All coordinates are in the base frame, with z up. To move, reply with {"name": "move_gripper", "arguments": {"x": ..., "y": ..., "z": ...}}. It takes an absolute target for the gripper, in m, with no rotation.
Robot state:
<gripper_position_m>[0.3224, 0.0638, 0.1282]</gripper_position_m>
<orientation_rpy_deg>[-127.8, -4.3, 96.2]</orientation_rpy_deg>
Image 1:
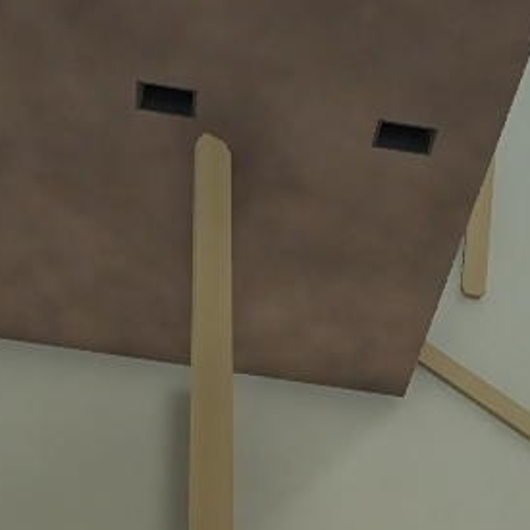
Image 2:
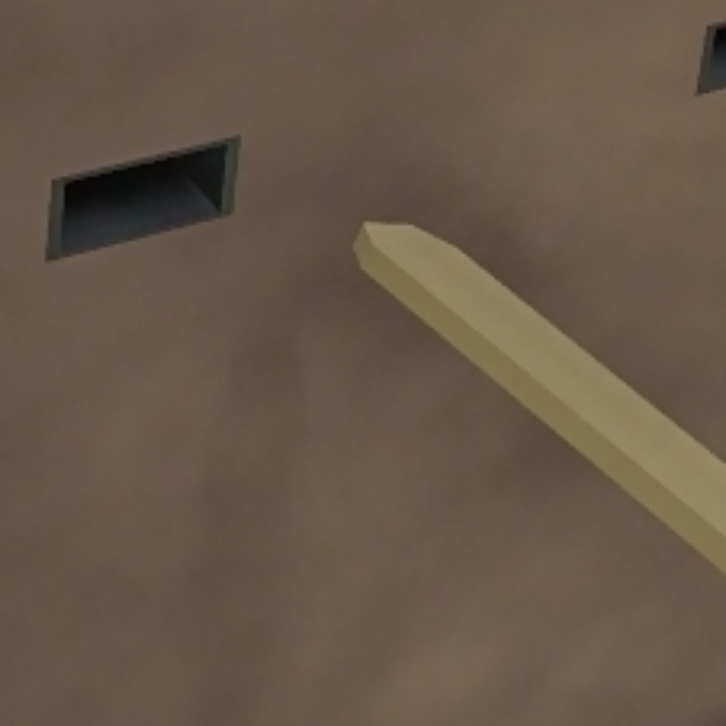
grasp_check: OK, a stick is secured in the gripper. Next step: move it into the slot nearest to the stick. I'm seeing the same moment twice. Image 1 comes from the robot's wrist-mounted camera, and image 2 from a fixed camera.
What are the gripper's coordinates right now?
[0.3224, 0.0638, 0.1282]
